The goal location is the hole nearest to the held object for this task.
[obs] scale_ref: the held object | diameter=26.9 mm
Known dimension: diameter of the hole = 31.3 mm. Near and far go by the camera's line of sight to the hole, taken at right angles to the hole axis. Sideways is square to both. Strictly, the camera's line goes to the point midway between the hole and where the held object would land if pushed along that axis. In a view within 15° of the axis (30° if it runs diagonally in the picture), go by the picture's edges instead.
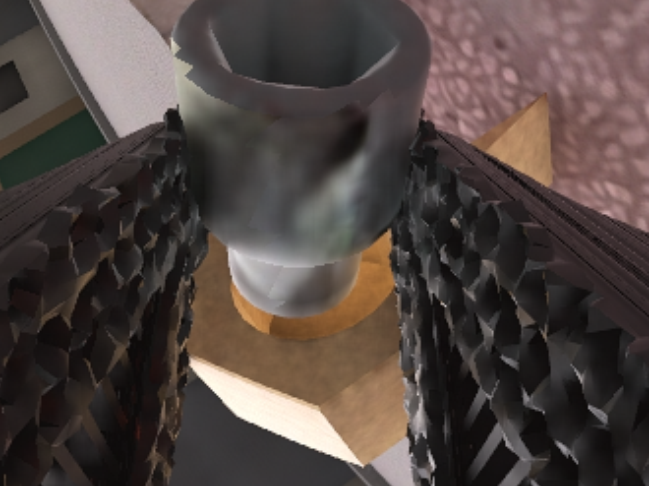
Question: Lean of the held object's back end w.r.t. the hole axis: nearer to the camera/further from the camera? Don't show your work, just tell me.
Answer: Nearer
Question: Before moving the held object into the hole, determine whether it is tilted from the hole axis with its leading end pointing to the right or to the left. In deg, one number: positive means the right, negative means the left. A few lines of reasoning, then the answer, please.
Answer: Leading end at (294, 265)
30 mm back along its center line: (299, 119)
If it were straight, that would be at (218, 111)
The difference has a component of 68.5 px to the right
At about 8.41 px/mm, that's 68.5 / 8.41 = 8.1 mm
Its back end leans asin(8.1 / 30) = 16° that way, so its leading end points to the left
Answer: -16
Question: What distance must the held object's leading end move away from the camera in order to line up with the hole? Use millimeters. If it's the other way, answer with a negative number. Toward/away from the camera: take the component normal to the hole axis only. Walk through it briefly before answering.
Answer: Leading end at (294, 265), hole at (314, 264)
Gap along the axis ≈ 11.0 mm
Pushed straight in, it lands at (315, 304)
Its miss has a component of 36.9 px nearer to the camera
Scale that way ≈ 4.37 px/mm
Offset = 36.9 / 4.37 = 8.4 mm
Answer: 8.4
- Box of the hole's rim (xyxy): [230, 200, 403, 339]
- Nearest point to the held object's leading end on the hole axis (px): (295, 223)
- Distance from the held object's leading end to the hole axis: 9.0 mm
